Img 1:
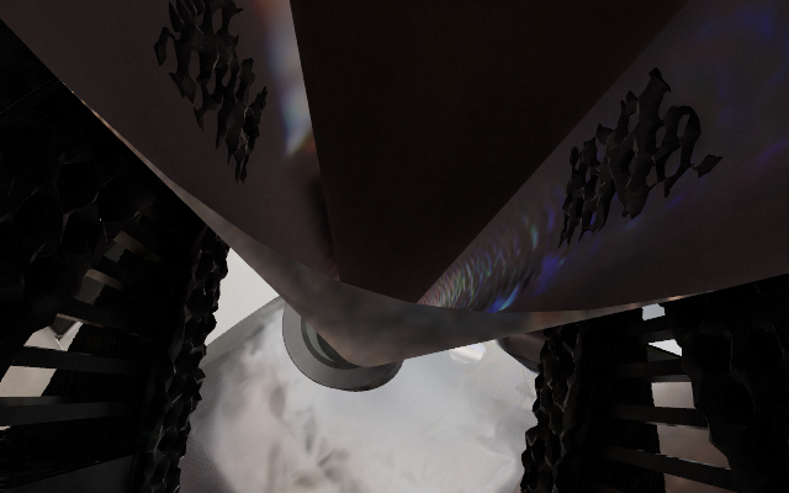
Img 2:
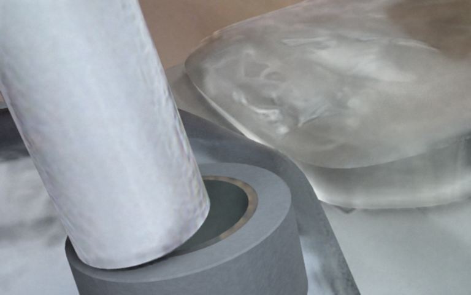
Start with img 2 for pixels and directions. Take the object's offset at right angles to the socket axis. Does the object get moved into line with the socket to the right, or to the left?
right
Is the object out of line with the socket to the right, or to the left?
left
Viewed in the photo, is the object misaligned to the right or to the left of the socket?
Left
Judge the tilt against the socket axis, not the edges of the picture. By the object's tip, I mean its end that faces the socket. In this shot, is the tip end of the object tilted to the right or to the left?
It's tilted to the right.
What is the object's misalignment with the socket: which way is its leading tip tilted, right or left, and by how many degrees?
Right, 5 degrees
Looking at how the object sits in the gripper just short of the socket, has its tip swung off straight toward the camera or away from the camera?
Its tip has swung 3° away from the camera.
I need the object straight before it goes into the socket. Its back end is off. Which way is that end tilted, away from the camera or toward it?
Toward the camera.
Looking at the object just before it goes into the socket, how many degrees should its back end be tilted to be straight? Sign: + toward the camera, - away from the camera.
-3°
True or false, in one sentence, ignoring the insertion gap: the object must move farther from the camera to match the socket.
True, it must move farther from the camera.
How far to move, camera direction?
7.6 mm away from the camera.
